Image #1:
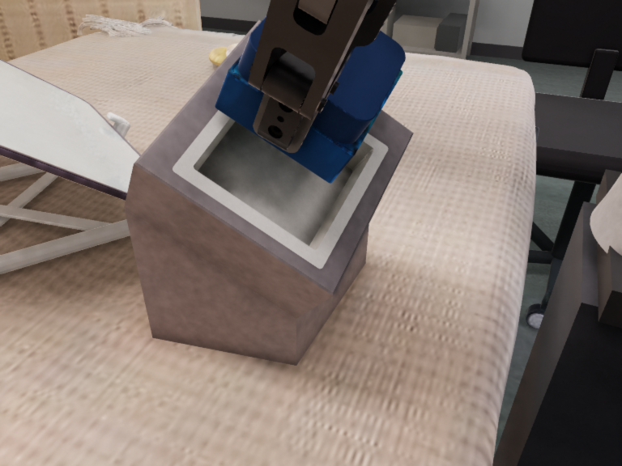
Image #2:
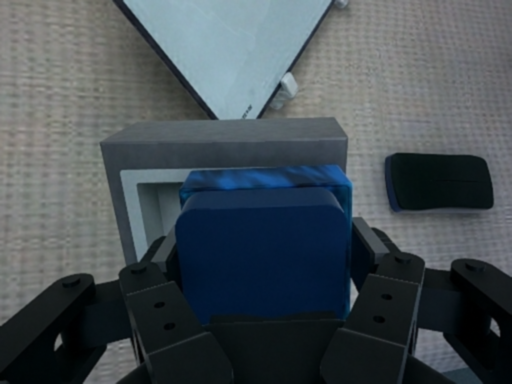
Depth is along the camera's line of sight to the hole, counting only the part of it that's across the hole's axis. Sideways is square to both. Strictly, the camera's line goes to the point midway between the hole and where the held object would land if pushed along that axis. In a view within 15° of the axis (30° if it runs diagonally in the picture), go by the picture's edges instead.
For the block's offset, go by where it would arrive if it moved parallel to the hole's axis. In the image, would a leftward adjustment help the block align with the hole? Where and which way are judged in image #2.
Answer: Yes
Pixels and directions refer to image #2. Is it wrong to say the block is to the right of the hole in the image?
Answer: No
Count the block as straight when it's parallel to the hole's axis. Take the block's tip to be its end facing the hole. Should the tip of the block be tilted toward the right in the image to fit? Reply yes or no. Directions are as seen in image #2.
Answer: yes
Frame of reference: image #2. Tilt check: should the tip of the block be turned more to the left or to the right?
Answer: right
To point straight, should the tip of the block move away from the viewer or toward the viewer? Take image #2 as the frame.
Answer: toward
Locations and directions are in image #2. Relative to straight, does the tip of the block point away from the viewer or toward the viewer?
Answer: away
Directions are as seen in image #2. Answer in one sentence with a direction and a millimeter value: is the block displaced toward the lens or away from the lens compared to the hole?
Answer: It is displaced 15.3 mm toward the lens.
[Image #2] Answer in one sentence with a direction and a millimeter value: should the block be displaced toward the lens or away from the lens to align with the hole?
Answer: It should be displaced 15.3 mm away from the lens.
